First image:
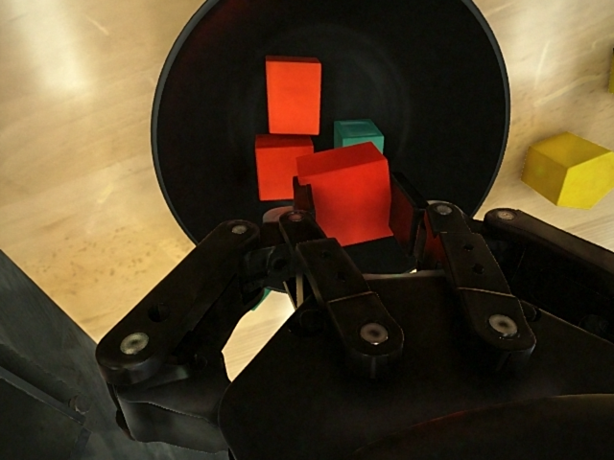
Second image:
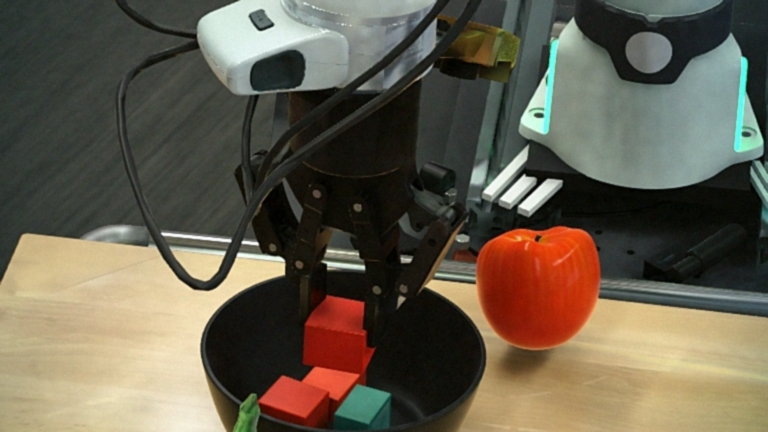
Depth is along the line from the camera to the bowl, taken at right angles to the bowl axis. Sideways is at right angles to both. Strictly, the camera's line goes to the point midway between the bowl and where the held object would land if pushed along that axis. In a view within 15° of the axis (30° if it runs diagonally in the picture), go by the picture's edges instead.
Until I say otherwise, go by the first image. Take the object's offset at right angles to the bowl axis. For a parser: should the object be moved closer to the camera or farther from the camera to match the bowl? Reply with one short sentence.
It should be moved closer to the camera.
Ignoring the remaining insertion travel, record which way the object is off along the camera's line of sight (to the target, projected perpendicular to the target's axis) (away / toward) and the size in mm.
Away, 8.9 mm
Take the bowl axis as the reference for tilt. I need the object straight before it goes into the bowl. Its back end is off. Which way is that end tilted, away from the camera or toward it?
Toward the camera.
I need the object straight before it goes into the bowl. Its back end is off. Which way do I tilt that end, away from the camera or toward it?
Away from the camera.
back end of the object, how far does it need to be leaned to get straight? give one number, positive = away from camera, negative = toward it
+3.5°
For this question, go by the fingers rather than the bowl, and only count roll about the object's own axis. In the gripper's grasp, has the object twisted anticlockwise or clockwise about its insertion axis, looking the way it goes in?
Anticlockwise
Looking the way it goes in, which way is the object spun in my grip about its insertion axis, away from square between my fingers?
Counterclockwise
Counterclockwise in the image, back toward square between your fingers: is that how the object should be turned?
No
